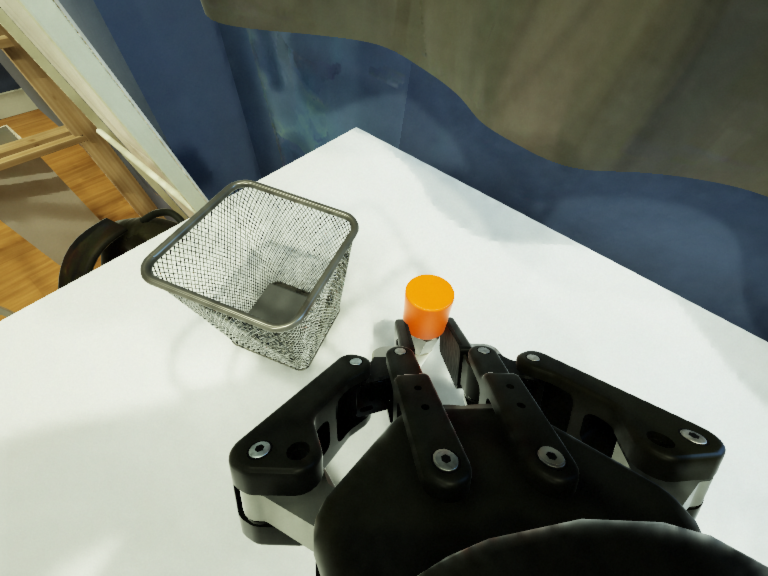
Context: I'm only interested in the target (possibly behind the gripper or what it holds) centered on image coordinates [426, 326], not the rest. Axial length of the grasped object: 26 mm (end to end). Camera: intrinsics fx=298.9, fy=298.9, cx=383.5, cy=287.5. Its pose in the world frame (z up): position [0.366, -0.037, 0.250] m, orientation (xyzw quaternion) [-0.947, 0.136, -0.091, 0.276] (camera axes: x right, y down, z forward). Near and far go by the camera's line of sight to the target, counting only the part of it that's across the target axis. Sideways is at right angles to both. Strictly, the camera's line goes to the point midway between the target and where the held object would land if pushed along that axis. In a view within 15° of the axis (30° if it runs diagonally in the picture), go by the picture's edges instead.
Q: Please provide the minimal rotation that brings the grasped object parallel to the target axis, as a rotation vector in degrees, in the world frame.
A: [9, 3, 0]

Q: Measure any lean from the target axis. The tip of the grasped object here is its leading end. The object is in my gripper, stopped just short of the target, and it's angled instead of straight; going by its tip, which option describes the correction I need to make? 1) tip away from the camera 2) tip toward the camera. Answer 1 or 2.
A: 1

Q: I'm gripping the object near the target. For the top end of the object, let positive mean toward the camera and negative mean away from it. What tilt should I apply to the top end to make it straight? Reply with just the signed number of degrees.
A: 5

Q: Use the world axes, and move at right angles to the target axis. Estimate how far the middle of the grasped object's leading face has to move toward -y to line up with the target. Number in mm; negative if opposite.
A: 1.0

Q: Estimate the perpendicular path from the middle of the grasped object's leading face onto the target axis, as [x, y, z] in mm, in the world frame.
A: [2.2, -1.0, 0.0]

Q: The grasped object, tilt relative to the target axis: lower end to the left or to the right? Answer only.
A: right

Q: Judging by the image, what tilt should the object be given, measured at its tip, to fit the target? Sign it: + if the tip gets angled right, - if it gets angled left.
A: -8°

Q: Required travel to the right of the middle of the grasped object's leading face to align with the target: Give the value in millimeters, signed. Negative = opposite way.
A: 2.3

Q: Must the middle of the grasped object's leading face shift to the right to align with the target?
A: yes
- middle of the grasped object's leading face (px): (424, 321)
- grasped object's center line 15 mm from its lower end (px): (427, 305)
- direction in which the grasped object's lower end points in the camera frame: [0.00, 0.66, 0.75]
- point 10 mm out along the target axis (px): (430, 318)
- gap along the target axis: 4.9 mm
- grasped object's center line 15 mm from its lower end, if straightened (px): (430, 308)
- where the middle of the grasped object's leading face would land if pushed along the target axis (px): (422, 325)
